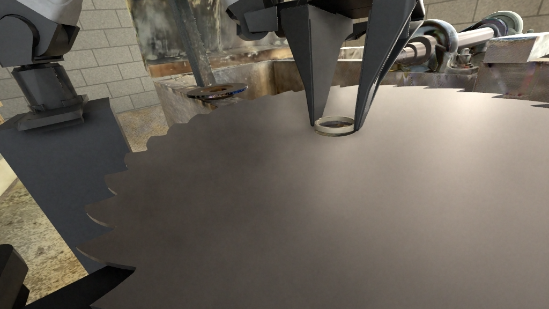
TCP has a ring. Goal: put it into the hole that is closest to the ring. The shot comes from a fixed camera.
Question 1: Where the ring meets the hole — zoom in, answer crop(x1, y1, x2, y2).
crop(290, 60, 390, 160)
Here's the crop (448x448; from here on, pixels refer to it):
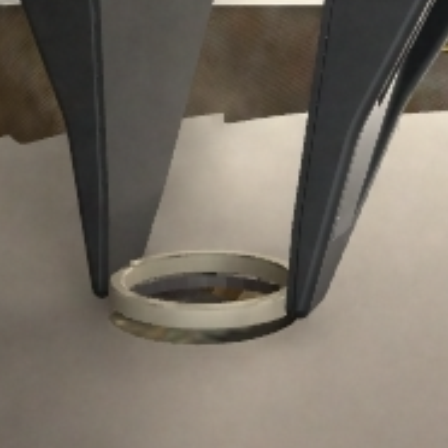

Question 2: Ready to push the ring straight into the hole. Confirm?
Yes. It's lined up and straight, so slide it straight in.
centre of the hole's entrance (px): [202, 307]
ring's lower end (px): [204, 296]
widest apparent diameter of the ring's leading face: 195 px
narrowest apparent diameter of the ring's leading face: 62 px
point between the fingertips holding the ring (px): [201, 297]
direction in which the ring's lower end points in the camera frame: [0.09, 0.90, 0.42]
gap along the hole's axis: 1.8 mm
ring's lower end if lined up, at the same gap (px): [202, 297]
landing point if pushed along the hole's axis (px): [204, 307]
